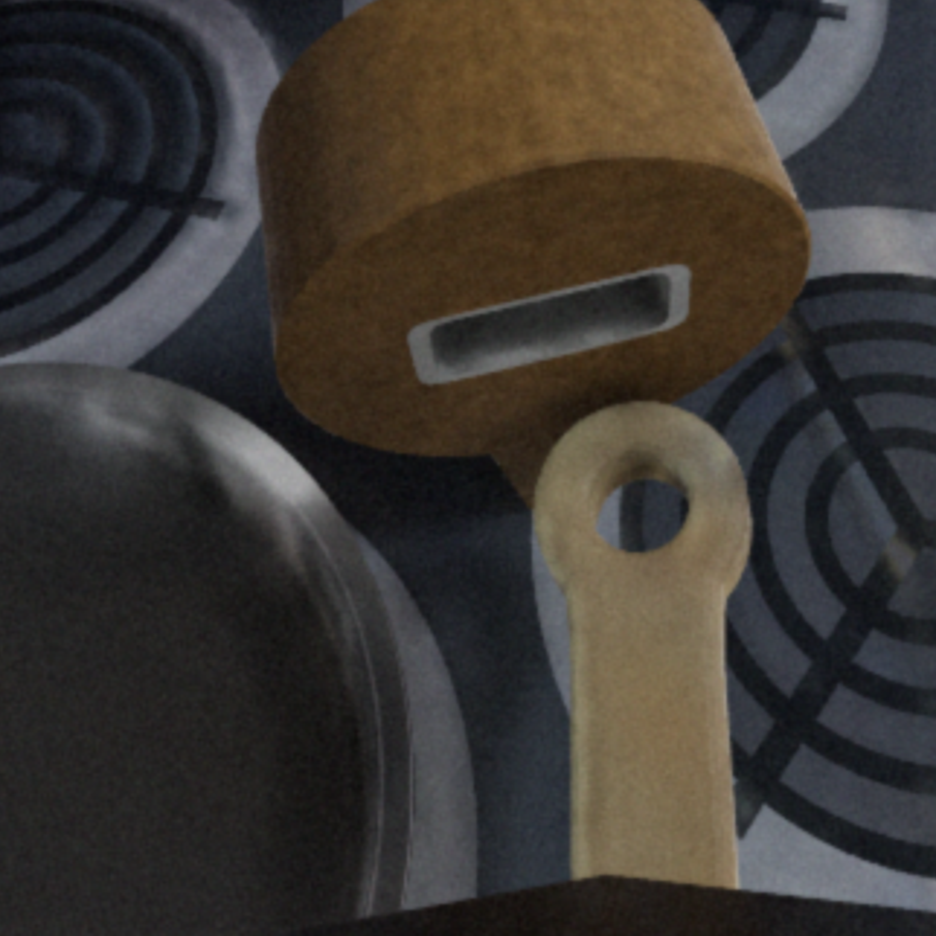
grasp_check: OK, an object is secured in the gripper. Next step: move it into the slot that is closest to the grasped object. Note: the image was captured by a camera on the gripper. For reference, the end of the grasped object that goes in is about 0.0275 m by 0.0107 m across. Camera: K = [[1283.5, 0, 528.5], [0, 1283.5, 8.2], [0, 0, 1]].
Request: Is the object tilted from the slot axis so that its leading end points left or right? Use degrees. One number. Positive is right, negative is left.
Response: 14.1
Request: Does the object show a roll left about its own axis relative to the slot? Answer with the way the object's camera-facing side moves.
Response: Yes
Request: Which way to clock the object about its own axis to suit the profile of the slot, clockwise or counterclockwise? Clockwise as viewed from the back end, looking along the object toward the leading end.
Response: Clockwise
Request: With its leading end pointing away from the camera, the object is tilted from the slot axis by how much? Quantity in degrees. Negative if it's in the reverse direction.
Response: 2.8
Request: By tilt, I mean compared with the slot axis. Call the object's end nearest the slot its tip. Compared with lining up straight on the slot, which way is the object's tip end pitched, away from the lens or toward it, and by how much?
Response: Away from the lens, 2.8°
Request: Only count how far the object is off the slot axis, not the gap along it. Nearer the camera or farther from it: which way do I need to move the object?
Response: Nearer the camera.
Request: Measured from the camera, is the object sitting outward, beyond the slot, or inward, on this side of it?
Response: Outward
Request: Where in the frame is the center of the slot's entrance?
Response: (552, 326)
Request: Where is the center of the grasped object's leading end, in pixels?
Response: (640, 413)
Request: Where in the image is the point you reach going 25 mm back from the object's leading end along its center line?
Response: (646, 604)
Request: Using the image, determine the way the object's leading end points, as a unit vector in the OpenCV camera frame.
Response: [0.03, -0.72, 0.69]
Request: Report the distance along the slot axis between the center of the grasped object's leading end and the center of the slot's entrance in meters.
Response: 0.0044 m
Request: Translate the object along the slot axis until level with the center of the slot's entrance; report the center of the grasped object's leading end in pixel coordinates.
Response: (631, 384)
